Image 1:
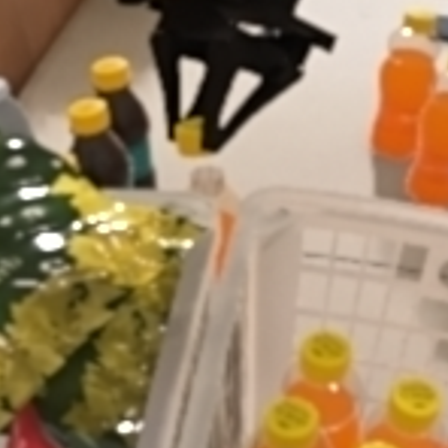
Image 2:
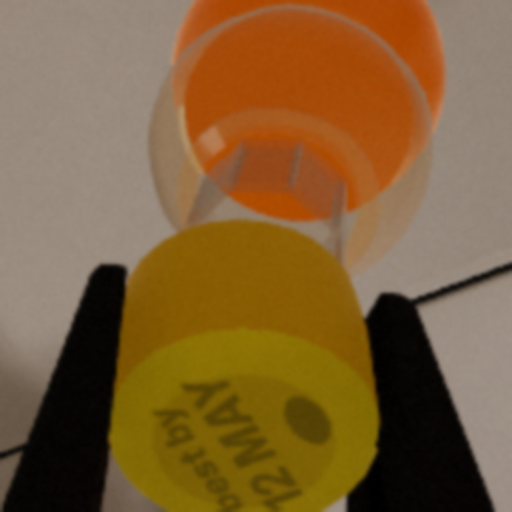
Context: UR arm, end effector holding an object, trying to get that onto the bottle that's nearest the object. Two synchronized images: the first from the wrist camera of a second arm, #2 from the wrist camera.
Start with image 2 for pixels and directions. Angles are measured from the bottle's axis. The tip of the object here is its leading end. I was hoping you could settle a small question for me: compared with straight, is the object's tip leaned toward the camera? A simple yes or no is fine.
Yes

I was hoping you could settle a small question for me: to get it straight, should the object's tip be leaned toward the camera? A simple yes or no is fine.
No

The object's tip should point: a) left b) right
b

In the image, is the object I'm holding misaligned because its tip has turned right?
No

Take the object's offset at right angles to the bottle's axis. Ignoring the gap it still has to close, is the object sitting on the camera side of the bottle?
Yes
